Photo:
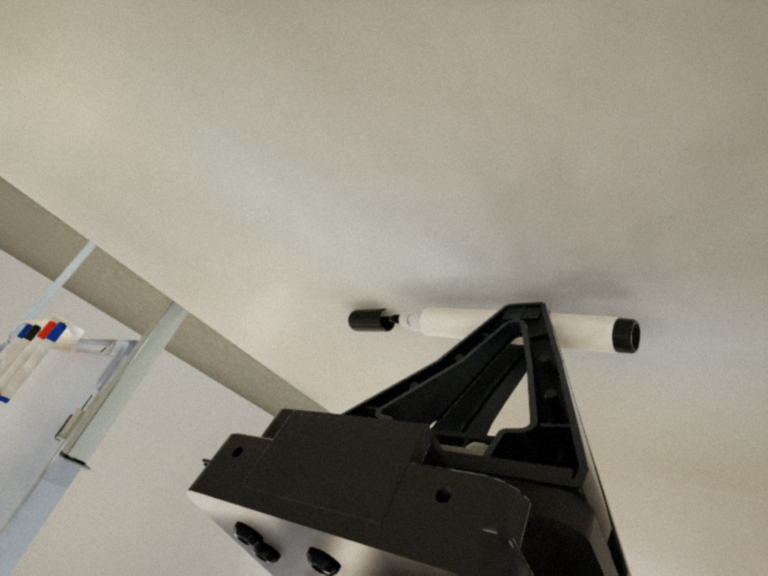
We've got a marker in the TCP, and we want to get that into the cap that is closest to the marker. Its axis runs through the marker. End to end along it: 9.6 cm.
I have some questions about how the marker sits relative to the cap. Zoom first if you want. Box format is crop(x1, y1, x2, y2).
crop(310, 230, 440, 360)
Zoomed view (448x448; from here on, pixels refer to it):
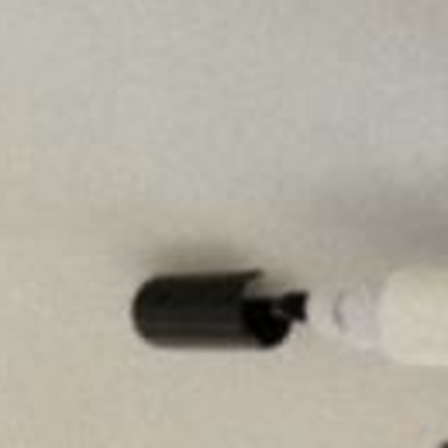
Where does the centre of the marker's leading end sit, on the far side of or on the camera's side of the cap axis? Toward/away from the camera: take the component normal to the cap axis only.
Camera's side
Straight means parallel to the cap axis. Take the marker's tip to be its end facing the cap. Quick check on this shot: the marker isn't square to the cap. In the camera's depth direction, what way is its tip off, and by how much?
Toward the camera, 3°
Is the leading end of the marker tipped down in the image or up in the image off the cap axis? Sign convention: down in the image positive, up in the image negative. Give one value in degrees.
-4
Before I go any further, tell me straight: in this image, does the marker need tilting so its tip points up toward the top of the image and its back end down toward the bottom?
No
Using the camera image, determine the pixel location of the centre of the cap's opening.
(267,309)
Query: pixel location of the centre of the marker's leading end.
(274,304)
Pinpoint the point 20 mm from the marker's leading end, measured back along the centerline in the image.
(403,314)
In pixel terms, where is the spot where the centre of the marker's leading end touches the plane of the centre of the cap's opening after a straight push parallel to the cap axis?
(221,306)
